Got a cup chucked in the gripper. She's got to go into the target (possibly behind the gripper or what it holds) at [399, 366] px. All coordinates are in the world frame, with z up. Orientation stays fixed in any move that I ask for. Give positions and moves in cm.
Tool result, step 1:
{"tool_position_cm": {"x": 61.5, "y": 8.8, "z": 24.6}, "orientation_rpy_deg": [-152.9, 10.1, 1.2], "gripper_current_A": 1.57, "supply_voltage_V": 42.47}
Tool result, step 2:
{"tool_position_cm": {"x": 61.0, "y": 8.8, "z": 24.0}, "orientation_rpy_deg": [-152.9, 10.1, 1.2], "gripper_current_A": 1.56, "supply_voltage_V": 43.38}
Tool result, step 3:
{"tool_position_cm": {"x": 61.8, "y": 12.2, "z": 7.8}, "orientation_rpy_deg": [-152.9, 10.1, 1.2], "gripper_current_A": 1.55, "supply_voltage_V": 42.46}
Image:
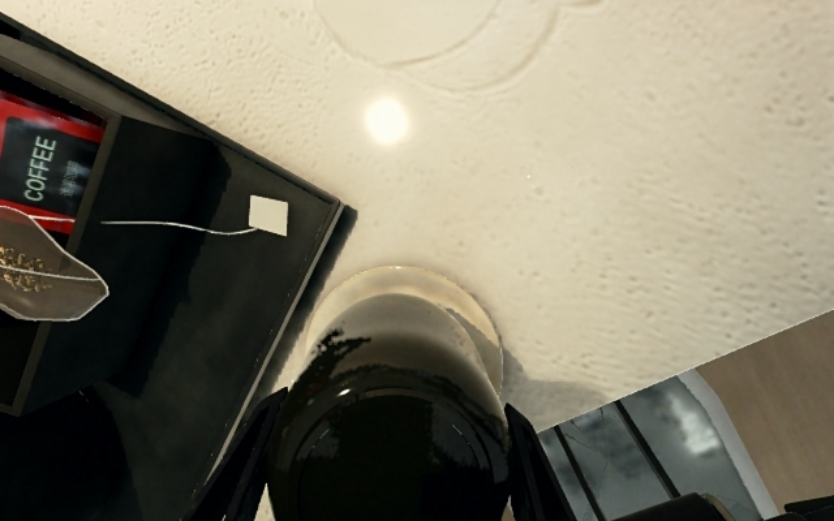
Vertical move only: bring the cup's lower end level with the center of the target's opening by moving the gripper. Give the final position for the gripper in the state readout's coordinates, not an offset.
{"x": 61.8, "y": 12.2, "z": 6.4}

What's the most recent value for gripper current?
1.55 A
